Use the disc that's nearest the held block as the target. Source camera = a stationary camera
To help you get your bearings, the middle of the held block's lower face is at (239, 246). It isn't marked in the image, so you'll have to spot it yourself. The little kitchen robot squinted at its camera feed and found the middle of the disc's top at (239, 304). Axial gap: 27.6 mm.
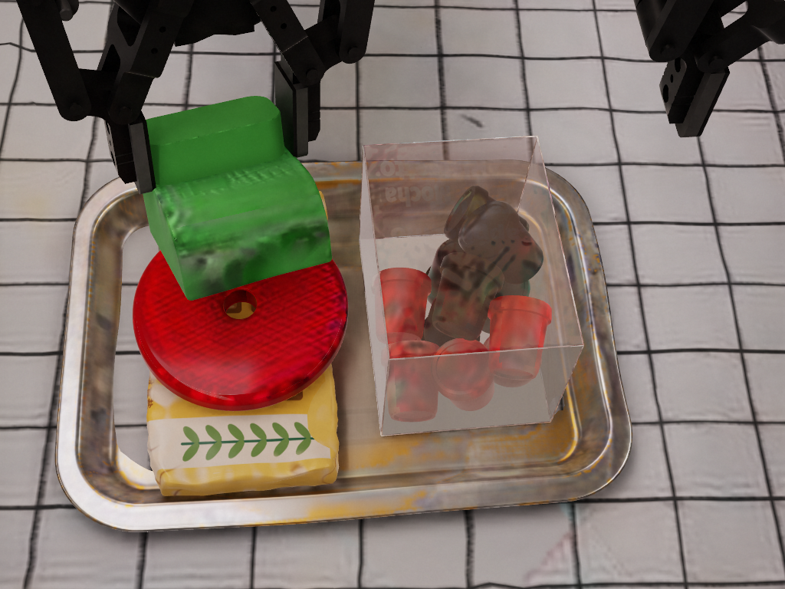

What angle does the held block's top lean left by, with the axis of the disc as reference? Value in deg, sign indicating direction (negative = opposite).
0.7

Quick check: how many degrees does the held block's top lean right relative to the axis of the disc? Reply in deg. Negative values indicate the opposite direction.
-0.7

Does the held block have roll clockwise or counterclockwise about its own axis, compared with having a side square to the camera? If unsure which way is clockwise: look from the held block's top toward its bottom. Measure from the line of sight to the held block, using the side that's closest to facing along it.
counterclockwise

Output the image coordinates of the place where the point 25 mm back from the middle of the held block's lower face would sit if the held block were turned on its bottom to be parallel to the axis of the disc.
(235, 214)

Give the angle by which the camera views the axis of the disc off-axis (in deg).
30.1

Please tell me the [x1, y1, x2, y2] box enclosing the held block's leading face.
[149, 198, 334, 303]

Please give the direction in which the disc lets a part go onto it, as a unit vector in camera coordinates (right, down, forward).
[-0.05, 0.50, 0.86]

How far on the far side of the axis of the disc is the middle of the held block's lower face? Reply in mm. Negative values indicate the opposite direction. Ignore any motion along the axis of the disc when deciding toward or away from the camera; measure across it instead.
13

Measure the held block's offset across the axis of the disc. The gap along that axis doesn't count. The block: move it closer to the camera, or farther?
Closer

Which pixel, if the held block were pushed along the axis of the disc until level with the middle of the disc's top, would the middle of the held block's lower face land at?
(243, 279)

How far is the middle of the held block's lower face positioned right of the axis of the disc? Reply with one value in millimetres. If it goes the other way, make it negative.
4

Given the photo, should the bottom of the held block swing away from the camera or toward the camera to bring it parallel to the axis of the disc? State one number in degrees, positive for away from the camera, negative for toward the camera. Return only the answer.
26.2

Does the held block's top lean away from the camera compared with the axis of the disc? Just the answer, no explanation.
yes

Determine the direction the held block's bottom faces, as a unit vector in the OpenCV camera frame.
[0.05, 0.83, 0.56]
